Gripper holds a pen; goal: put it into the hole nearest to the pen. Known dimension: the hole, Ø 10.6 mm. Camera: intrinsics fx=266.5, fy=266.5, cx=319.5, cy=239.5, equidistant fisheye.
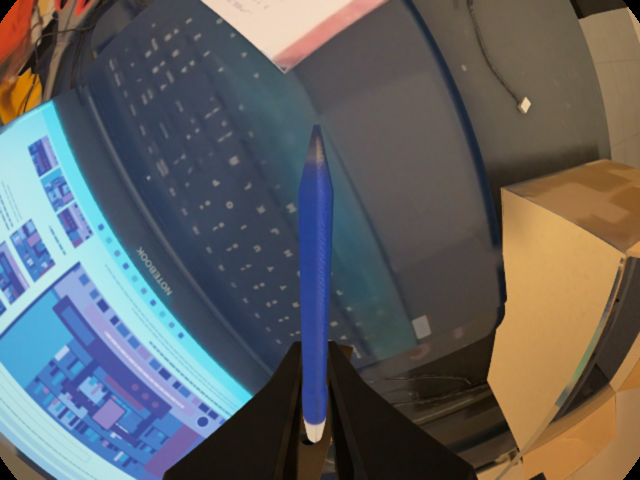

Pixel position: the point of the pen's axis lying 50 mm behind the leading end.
[314, 401]
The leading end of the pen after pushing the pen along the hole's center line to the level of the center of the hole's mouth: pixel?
[314, 440]
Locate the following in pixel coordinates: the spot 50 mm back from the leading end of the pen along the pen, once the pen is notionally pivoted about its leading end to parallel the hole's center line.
[321, 401]
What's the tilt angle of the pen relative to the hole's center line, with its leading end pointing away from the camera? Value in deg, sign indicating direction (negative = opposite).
1
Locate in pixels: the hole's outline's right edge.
[317, 439]
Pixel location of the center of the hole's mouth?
[308, 438]
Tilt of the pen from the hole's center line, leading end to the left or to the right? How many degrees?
Right, 4°
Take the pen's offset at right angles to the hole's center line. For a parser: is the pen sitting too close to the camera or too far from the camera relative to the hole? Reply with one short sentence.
It is too close to the camera.
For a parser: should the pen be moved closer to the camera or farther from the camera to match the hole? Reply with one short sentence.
It should be moved farther from the camera.
